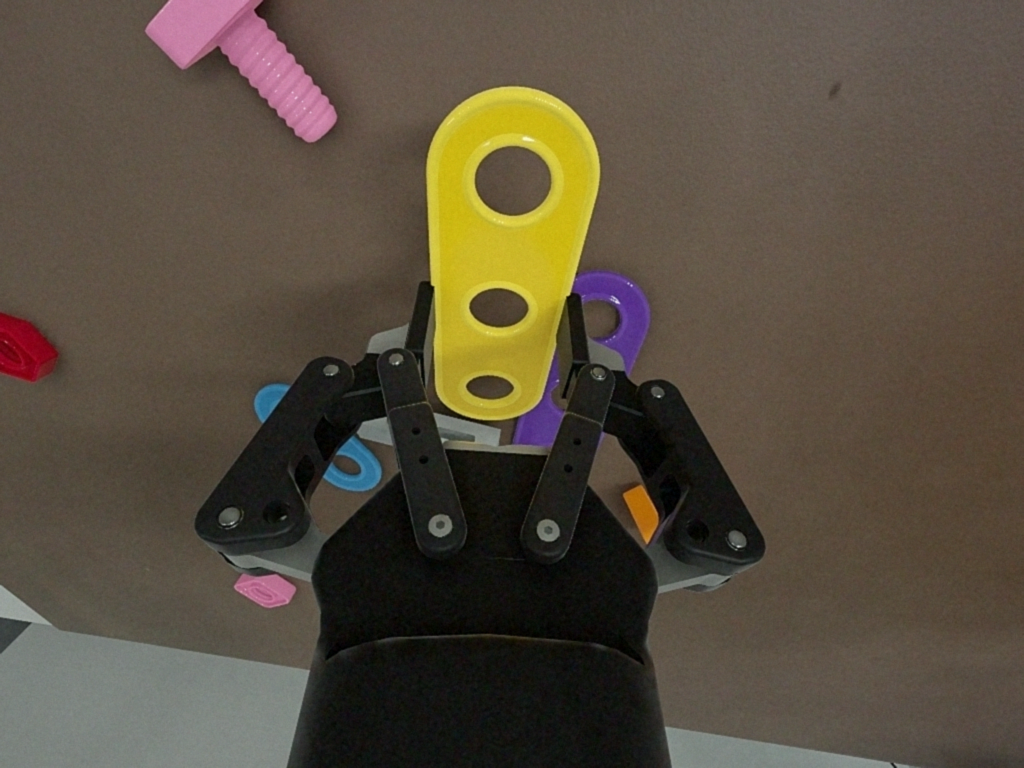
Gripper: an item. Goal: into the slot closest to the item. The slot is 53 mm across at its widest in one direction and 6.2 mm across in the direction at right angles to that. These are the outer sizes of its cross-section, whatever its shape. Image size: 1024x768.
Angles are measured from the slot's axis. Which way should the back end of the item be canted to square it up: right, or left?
It should be canted left.
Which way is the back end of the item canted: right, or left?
It's canted right.
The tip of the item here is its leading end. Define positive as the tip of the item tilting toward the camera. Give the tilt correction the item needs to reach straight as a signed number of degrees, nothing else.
-12
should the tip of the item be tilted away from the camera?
yes
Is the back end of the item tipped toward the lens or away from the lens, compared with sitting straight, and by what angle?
Away from the lens, 12°
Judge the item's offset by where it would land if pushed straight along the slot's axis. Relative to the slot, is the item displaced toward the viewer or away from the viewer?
Toward the viewer
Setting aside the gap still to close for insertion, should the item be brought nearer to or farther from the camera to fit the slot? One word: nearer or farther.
farther
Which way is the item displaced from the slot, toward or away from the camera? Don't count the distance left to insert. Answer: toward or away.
toward
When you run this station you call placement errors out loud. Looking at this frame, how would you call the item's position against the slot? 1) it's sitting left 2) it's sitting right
2
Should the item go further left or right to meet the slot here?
left
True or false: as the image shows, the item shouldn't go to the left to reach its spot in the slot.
False
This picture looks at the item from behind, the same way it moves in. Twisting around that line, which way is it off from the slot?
Counterclockwise.
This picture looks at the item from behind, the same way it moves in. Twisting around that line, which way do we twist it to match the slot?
Clockwise.
